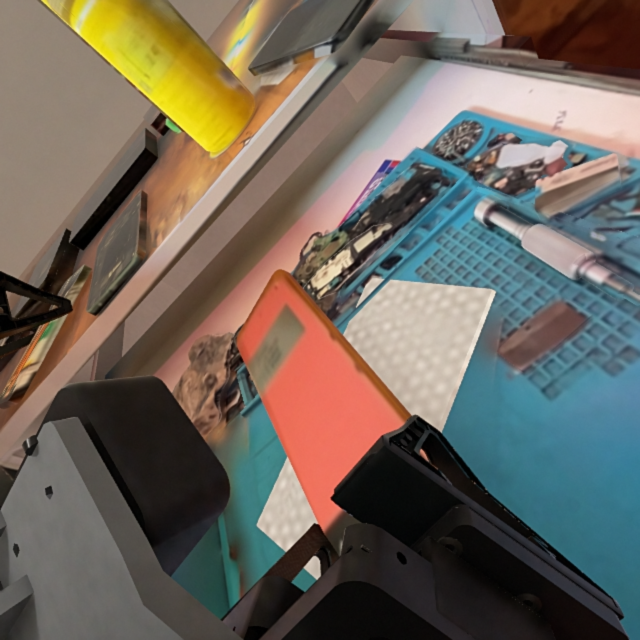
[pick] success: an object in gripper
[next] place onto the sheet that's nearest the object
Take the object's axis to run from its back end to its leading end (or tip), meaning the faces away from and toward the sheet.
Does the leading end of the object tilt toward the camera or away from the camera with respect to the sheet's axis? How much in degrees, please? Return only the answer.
Away, 5 deg

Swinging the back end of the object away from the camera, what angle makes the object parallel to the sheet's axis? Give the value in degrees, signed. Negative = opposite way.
5

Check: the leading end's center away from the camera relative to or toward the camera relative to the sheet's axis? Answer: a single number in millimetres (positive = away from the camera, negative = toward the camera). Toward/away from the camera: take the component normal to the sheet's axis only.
3.6
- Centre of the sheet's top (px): (366, 411)
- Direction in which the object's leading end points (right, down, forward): [0.69, 0.21, 0.69]
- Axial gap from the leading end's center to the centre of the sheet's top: 38.5 mm
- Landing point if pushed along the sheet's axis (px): (356, 421)
